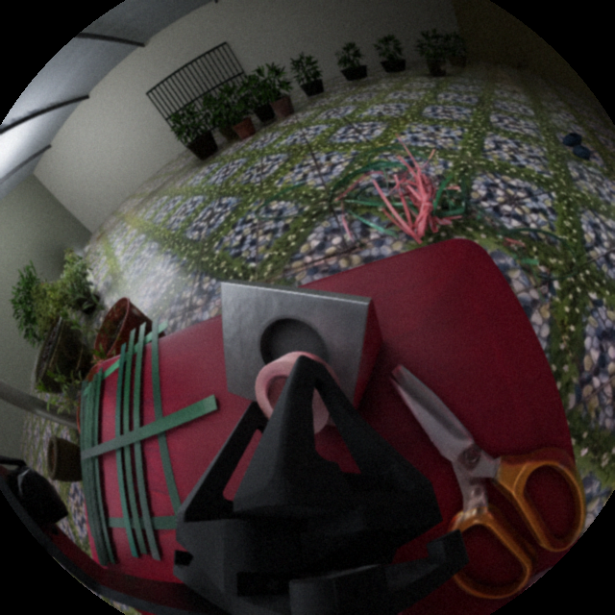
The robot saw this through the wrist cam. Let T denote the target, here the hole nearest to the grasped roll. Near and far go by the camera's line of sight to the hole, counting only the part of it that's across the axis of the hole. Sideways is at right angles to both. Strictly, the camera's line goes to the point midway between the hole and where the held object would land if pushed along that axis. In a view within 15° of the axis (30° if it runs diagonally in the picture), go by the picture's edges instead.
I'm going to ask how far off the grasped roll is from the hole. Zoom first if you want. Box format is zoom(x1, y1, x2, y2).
zoom(210, 280, 430, 500)
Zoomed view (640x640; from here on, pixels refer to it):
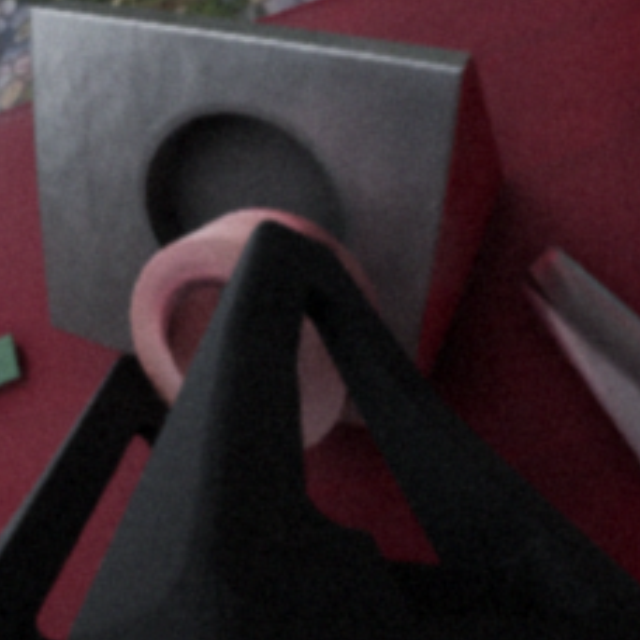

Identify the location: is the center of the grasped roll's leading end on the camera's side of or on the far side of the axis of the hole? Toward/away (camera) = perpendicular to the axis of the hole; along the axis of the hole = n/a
Far side

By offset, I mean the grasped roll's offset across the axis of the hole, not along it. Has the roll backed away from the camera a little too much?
Yes

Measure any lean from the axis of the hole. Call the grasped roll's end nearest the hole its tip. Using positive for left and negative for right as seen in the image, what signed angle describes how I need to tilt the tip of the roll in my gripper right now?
8°

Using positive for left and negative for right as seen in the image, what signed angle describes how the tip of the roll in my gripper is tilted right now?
-8°
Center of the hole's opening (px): (239, 217)
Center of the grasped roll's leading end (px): (276, 315)
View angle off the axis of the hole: 35°
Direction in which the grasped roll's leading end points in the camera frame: [0.45, -0.12, 0.89]
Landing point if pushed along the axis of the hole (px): (299, 282)
